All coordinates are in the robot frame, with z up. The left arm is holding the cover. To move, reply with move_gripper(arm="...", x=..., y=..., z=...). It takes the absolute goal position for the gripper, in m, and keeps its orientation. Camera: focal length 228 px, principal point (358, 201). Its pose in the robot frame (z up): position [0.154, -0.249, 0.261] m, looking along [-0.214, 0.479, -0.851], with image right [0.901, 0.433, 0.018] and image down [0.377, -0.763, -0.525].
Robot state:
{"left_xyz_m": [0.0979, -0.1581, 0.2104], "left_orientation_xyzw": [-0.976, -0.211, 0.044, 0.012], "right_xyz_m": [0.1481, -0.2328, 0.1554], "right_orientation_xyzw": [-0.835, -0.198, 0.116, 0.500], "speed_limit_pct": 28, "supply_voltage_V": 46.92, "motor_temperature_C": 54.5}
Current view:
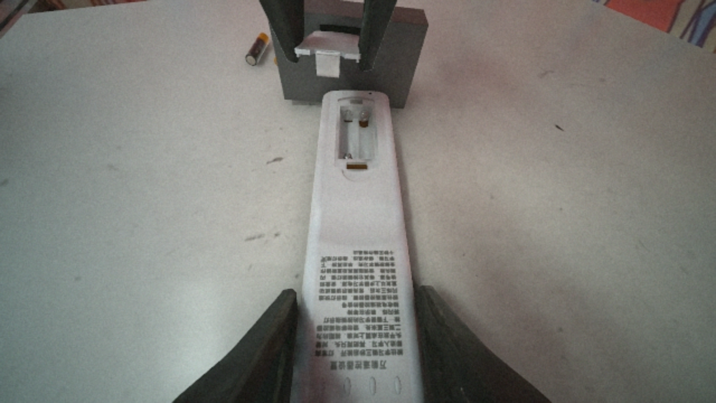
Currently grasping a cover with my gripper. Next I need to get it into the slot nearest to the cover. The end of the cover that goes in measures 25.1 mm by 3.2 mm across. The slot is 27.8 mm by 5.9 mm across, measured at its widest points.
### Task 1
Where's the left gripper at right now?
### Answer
[0.0979, -0.1581, 0.2104]
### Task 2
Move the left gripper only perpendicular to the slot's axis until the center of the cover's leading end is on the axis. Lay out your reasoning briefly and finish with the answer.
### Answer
Now at [0.0979, -0.1581, 0.2104]
Move by [0.0025, 0.0012, -0.0017]
x: 0.0979 + 0.0025 = 0.1004
y: -0.1581 + 0.0012 = -0.1569
z: 0.2104 - 0.0017 = 0.2087
Final answer: move_gripper(arm="left", x=0.1004, y=-0.1569, z=0.2087)
